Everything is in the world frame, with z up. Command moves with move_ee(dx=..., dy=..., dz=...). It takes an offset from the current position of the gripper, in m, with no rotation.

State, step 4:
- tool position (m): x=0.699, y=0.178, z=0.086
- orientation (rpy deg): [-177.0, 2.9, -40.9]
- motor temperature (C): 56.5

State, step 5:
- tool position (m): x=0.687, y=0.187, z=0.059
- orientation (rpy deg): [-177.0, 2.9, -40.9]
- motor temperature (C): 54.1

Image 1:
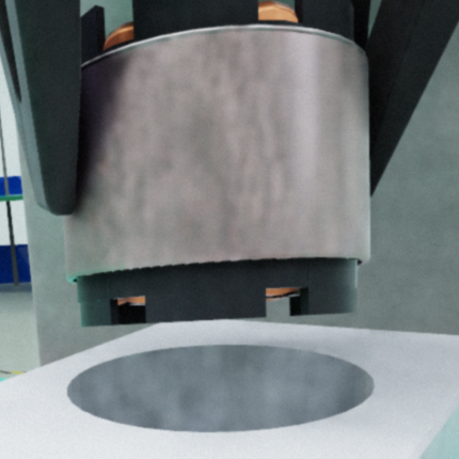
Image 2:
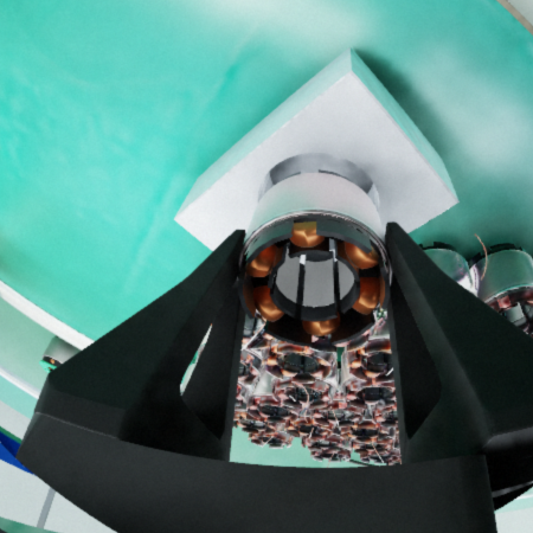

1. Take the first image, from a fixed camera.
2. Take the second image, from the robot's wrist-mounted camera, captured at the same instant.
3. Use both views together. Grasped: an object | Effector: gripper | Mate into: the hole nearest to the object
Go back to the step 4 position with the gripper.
move_ee(dx=0.012, dy=-0.009, dz=0.027)
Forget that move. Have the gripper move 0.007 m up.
move_ee(dx=0.000, dy=0.000, dz=0.007)
